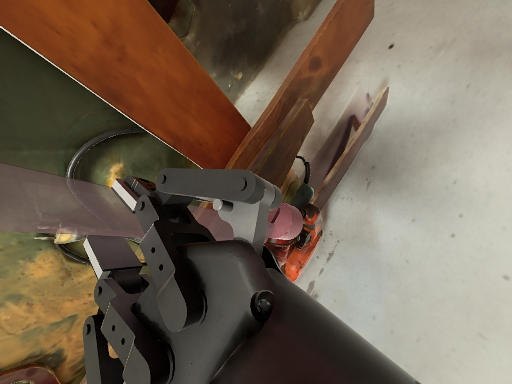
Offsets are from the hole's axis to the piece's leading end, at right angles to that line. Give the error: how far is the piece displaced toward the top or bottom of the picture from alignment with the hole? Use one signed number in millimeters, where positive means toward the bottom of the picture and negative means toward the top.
+24 mm
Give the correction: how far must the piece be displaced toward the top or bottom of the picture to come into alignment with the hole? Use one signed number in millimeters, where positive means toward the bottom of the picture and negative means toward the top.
-24 mm
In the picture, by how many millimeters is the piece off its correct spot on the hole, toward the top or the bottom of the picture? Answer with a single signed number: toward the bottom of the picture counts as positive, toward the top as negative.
+24 mm
